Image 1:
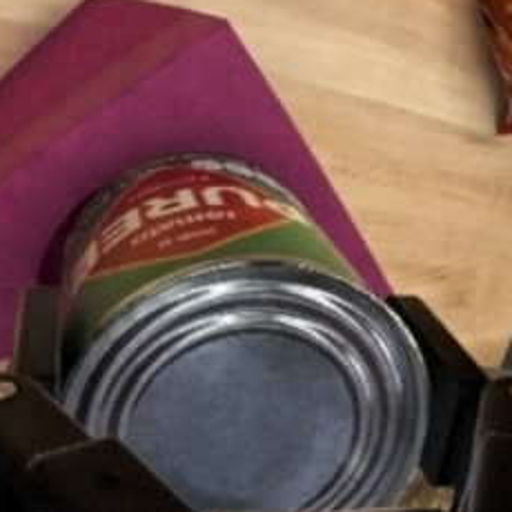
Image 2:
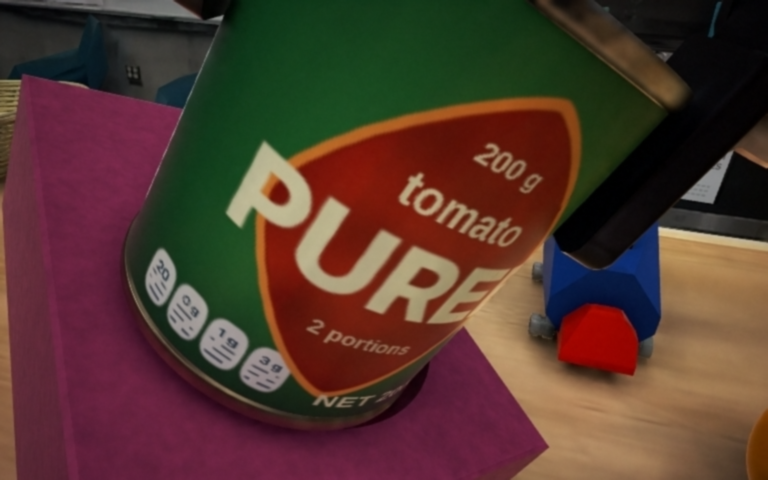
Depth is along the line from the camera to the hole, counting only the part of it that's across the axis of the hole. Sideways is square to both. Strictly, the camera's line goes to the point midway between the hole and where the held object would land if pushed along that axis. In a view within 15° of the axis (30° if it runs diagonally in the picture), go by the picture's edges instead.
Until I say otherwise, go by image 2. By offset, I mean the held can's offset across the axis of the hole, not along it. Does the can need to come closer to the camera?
No.
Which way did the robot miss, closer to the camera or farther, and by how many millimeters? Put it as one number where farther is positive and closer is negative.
-6.2 mm
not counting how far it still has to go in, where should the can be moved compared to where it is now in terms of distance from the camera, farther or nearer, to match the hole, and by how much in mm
farther, 6.2 mm
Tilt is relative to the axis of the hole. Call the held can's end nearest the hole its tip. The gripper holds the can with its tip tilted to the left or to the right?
The tip is tilted to the left.
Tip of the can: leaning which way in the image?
Left
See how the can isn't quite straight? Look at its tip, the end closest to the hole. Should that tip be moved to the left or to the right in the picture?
Right
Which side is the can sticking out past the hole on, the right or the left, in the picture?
left
